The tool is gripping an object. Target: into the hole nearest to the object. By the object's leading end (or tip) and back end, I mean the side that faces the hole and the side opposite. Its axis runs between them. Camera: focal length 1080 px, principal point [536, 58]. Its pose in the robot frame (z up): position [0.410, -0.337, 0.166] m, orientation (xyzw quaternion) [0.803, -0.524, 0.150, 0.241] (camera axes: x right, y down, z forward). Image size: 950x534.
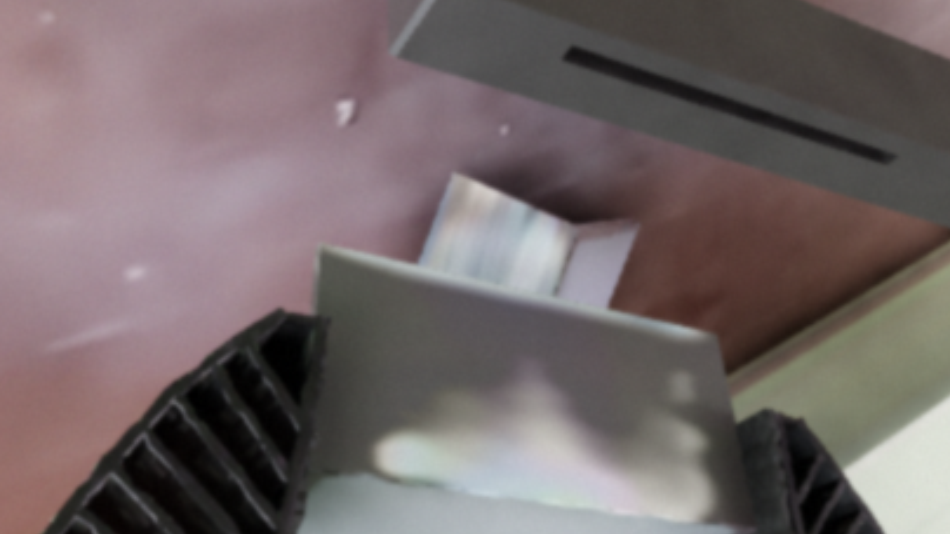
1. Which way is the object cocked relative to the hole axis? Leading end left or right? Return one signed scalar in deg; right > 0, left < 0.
0
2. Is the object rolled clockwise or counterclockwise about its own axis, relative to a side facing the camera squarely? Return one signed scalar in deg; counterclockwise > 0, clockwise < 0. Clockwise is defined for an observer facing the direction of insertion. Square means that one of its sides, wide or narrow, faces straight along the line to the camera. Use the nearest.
-32
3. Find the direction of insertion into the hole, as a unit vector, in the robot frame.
[0.64, -0.05, -0.77]
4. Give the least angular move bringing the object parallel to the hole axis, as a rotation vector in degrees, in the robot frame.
[0, 0, 0]
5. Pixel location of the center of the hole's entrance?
[742, 111]
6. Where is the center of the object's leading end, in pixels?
[532, 294]
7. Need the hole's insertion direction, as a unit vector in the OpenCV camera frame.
[-0.08, -0.74, 0.67]
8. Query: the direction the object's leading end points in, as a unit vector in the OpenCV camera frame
[-0.08, -0.74, 0.67]
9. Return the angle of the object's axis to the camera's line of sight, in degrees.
60
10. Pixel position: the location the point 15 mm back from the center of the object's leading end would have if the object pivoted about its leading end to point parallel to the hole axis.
[542, 409]
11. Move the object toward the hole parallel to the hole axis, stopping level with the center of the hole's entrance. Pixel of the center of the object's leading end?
[518, 142]
